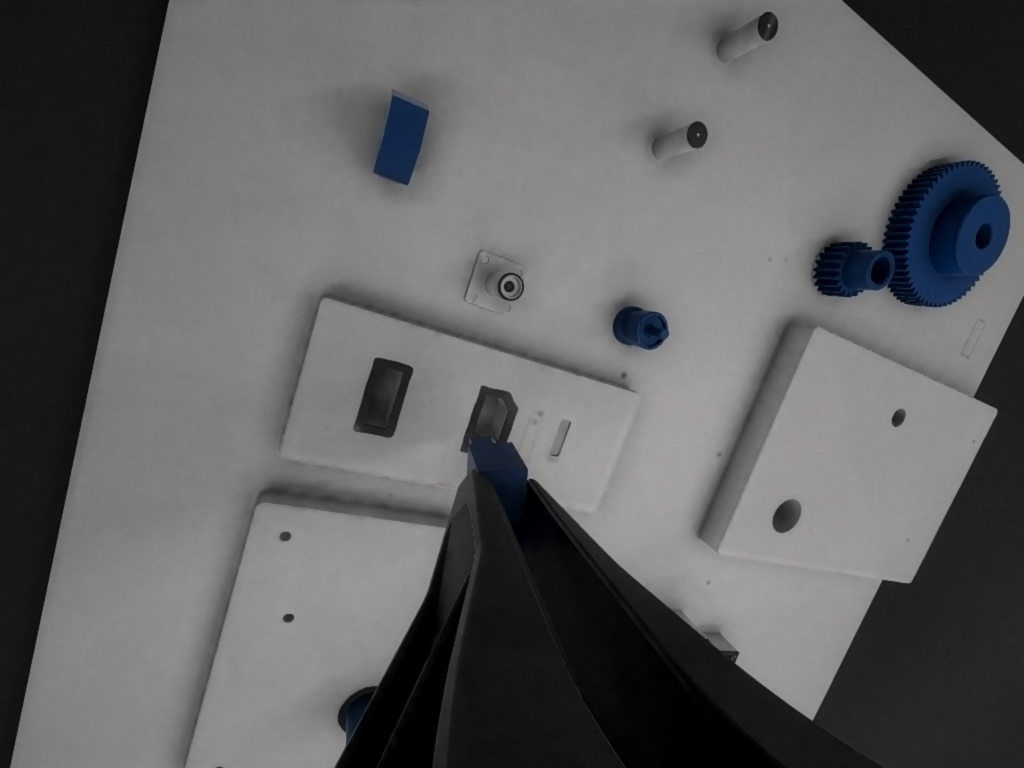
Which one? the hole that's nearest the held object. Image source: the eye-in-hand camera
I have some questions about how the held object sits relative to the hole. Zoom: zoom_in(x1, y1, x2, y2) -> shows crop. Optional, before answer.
zoom_in(400, 380, 540, 520)
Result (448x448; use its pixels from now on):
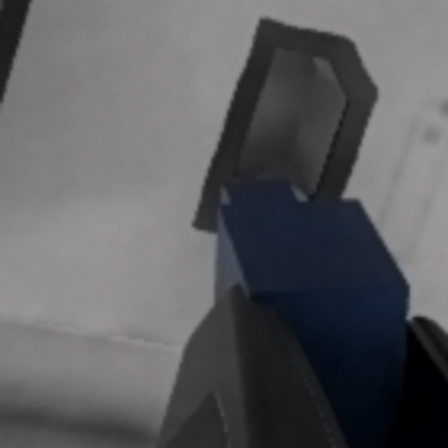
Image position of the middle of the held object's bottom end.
(261, 266)
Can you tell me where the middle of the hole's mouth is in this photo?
(291, 138)
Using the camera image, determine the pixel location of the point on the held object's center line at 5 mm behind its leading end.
(271, 289)
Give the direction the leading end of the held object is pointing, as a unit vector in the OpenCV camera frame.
[-0.23, -0.26, 0.94]
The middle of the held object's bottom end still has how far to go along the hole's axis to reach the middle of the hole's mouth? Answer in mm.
23 mm
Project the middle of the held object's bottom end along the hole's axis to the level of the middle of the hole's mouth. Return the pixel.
(204, 177)
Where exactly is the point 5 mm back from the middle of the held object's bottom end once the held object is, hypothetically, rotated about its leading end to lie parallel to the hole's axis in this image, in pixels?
(276, 288)
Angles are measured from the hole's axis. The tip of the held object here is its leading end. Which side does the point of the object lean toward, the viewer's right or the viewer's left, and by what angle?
The viewer's right, 5°
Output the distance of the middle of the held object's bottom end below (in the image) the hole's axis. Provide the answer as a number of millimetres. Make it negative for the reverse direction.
3
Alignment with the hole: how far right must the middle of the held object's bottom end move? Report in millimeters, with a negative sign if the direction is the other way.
10
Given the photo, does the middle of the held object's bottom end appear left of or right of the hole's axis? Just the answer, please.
Left
